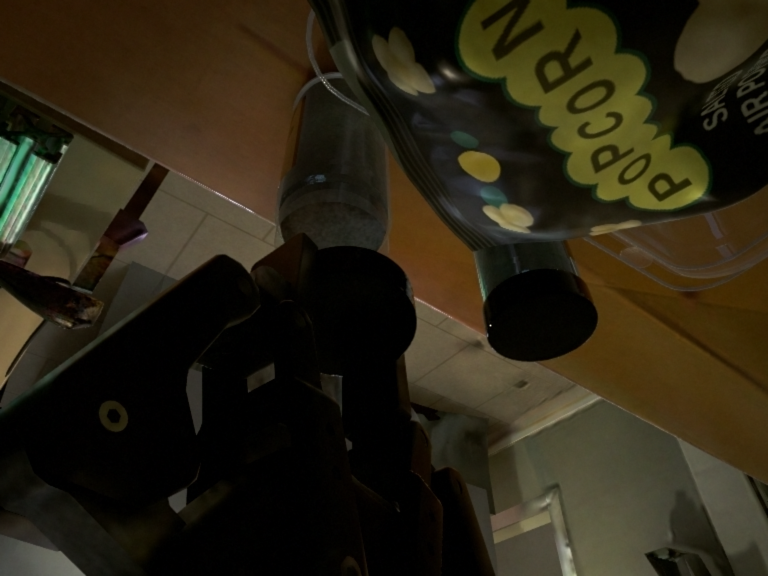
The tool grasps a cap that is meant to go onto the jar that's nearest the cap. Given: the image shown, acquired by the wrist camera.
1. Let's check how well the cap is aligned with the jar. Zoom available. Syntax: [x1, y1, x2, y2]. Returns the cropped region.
[210, 150, 460, 400]
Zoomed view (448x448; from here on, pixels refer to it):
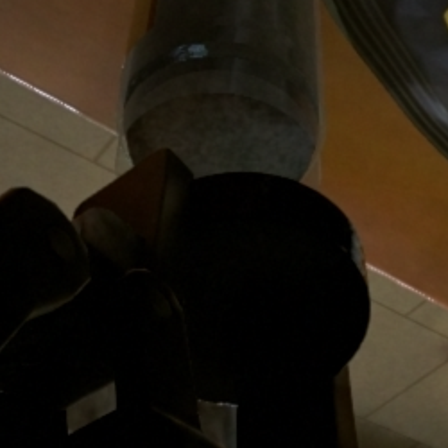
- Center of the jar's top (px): (220, 146)
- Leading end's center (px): (243, 271)
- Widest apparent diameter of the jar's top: 185 px
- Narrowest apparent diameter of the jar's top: 141 px
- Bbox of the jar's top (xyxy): [127, 70, 311, 212]
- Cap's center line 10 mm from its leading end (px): (243, 308)
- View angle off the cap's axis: 40°
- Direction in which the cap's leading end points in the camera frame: [-0.05, -0.62, 0.78]
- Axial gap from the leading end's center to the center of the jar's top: 27.5 mm
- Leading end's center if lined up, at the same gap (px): (214, 247)
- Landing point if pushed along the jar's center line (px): (246, 170)

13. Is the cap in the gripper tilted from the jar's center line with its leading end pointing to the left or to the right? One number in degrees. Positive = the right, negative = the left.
-1

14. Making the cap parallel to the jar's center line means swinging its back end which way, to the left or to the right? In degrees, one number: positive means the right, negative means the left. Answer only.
-1

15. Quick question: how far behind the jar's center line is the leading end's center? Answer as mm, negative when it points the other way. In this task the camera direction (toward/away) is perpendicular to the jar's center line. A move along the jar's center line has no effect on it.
6.1

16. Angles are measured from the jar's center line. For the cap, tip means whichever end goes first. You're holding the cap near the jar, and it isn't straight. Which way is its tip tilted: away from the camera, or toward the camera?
away
